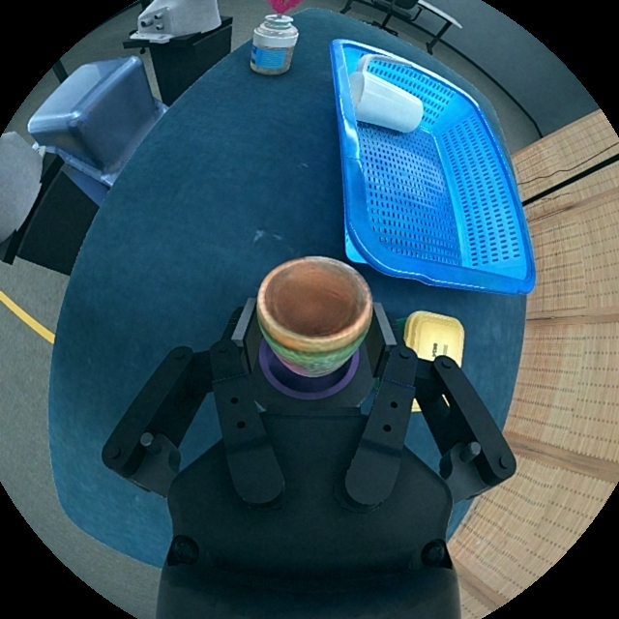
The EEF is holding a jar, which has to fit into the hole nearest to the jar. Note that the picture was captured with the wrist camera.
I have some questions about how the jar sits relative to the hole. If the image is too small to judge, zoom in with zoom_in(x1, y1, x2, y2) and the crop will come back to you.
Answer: zoom_in(250, 250, 440, 440)
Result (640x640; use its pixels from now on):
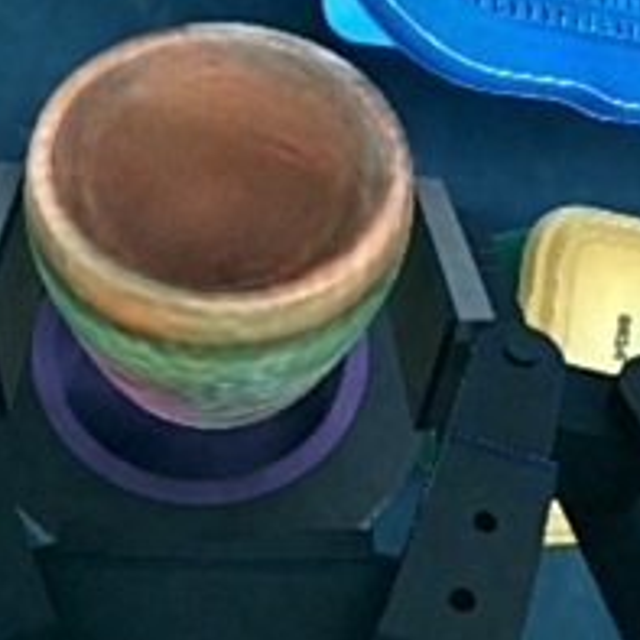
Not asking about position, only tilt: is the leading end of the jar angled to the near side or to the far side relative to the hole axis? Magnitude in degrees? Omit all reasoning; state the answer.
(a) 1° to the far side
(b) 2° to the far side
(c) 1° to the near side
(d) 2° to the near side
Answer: d
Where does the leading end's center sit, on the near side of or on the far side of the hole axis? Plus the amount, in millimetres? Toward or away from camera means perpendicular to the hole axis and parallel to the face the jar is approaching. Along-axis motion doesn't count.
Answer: 0 mm
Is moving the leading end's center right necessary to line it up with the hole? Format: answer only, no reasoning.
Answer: no
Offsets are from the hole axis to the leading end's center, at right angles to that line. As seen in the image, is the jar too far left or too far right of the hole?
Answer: Too far right
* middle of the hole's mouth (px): (200, 339)
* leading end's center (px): (213, 325)
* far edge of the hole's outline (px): (207, 219)
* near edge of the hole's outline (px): (192, 481)
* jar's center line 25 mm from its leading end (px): (216, 252)
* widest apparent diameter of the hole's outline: 293 px
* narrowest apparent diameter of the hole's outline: 261 px
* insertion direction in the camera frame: [-0.02, 0.59, 0.81]
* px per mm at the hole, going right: 4.9
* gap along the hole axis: 7 mm
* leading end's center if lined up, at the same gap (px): (201, 323)
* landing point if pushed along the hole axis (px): (212, 341)
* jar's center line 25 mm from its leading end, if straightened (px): (218, 257)
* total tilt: 2°
